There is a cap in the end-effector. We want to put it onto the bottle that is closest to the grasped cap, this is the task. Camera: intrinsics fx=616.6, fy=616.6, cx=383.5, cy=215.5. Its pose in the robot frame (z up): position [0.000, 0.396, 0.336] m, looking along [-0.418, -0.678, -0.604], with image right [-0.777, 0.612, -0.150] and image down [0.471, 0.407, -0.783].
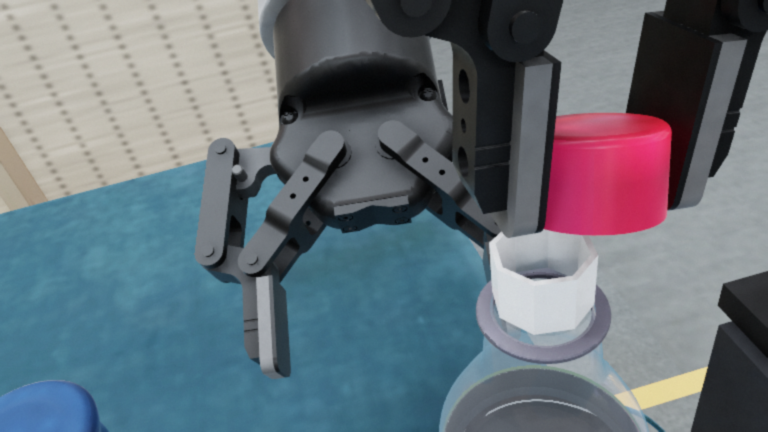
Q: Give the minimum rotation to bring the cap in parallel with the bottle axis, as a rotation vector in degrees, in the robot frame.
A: [-13, 15, 0]
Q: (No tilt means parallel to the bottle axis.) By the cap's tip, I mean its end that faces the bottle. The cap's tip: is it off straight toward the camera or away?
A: Toward, by 20°.
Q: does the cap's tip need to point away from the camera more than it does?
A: yes
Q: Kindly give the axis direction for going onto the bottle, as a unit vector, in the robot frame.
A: [0.00, 0.00, -1.00]
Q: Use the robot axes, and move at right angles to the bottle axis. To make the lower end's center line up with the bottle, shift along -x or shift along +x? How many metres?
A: +x, 0.0064 m
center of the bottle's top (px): (542, 248)
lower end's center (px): (590, 211)
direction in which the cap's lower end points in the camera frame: [0.09, 0.95, 0.31]
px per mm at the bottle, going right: 4.5
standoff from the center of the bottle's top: 0.0112 m
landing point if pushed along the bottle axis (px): (588, 250)
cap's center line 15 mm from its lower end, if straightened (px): (594, 152)
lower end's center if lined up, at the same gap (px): (542, 210)
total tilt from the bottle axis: 20°
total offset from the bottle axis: 0.0101 m
